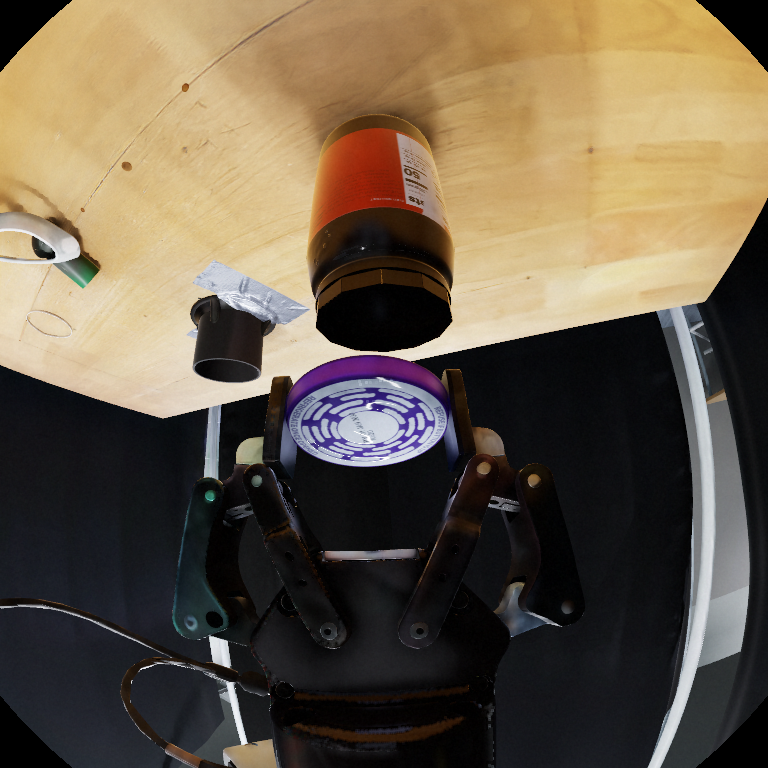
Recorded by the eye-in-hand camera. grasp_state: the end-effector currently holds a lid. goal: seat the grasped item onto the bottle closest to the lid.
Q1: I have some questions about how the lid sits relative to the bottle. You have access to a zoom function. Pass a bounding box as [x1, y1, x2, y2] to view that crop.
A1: [270, 210, 540, 480]
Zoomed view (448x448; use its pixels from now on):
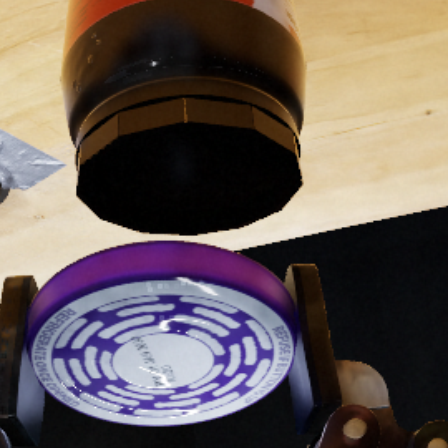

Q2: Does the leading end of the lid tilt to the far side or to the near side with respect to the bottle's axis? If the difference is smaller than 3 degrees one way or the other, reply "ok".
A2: far side

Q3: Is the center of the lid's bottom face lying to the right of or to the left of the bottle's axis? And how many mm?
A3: left, 9 mm

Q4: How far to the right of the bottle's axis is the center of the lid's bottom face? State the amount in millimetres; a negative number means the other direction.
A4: -9

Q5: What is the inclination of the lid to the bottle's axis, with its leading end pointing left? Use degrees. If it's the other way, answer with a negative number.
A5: 0.8

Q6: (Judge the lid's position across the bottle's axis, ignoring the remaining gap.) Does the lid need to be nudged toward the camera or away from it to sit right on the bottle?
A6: Toward it

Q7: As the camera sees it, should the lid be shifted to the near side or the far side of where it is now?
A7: the near side

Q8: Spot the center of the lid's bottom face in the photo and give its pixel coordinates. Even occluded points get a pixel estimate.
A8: (161, 335)

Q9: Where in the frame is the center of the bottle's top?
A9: (190, 189)

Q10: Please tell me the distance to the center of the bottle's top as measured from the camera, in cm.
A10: 14.8 cm

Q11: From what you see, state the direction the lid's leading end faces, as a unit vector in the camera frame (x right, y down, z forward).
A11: [-0.06, -0.76, 0.65]

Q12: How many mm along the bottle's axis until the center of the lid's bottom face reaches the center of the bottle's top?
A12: 37 mm

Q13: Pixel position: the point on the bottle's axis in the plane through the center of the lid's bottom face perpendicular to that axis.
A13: (197, 326)

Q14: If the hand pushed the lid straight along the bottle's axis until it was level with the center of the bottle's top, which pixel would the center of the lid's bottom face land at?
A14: (157, 202)
